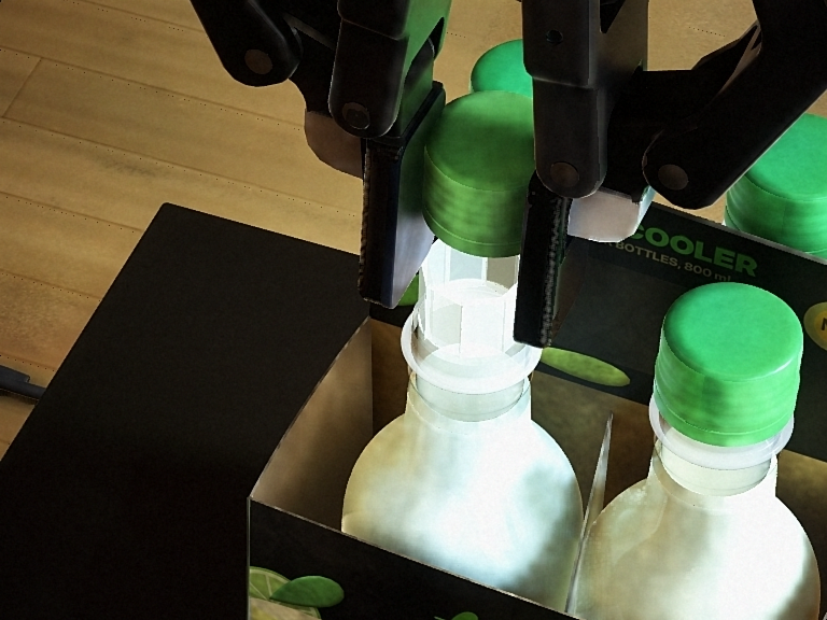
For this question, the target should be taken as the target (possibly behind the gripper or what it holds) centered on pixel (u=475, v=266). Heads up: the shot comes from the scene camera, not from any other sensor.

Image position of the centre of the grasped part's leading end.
[493, 205]
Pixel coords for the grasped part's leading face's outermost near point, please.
[490, 258]
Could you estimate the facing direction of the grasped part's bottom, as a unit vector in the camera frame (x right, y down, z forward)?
[-0.01, 0.66, 0.75]
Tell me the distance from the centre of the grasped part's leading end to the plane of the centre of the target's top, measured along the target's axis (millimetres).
14.7
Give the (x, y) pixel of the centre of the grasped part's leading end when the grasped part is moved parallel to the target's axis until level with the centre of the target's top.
[490, 263]
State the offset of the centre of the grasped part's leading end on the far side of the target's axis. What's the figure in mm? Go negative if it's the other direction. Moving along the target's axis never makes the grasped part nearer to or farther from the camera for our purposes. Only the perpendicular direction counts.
+1.0
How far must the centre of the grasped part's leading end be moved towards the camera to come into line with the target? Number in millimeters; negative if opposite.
+1.0
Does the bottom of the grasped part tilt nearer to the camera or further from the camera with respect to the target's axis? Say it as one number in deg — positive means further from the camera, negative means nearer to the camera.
+3
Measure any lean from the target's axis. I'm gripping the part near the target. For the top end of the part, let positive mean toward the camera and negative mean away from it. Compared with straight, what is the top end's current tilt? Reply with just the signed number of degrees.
3
